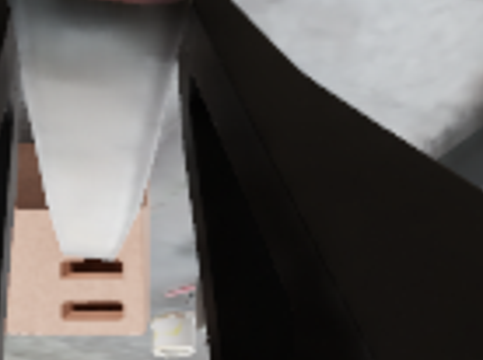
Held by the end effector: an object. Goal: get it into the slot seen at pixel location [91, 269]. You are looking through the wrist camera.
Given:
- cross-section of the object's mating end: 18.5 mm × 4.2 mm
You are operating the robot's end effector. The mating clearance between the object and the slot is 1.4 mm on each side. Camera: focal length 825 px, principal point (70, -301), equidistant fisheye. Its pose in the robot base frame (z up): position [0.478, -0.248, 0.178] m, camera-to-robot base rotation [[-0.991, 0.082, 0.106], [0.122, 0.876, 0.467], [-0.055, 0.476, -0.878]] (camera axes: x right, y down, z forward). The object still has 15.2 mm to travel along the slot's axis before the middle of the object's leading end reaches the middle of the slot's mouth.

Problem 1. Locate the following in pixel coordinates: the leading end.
(88, 252)
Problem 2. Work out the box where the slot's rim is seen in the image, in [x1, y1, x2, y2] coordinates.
[60, 259, 123, 278]
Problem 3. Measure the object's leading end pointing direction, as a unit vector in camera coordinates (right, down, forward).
[0.01, 0.75, 0.66]
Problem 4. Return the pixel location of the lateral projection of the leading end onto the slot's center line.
(86, 272)
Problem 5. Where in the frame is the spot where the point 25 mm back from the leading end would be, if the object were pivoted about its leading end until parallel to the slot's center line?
(79, 256)
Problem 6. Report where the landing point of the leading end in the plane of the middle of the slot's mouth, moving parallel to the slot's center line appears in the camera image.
(93, 249)
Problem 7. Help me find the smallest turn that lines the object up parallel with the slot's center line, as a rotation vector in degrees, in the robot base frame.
[-13, 3, 6]
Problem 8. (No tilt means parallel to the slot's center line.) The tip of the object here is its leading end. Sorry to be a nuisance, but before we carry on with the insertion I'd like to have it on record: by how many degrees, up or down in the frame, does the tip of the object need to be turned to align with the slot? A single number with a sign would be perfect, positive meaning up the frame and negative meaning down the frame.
+13°
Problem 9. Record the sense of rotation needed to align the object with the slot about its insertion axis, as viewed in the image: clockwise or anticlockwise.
anticlockwise
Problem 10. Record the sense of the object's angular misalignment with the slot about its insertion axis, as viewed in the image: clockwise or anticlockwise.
clockwise
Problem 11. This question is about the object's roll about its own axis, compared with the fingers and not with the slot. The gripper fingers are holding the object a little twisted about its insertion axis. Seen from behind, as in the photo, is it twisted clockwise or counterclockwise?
Clockwise
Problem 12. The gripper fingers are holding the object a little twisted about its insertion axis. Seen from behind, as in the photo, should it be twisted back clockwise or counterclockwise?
Counterclockwise
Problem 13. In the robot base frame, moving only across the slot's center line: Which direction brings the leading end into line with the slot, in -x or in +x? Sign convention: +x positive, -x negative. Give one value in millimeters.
1
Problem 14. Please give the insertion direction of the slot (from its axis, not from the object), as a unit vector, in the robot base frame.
[0.00, 0.89, -0.45]
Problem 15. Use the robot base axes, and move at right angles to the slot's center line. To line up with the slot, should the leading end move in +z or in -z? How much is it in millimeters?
6 mm +z
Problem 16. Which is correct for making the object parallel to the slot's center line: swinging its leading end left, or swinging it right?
Right
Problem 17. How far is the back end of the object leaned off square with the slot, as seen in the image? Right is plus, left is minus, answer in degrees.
7°
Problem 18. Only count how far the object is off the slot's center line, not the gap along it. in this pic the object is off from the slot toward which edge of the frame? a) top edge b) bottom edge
a
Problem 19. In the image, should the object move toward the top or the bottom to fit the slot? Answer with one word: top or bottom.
bottom
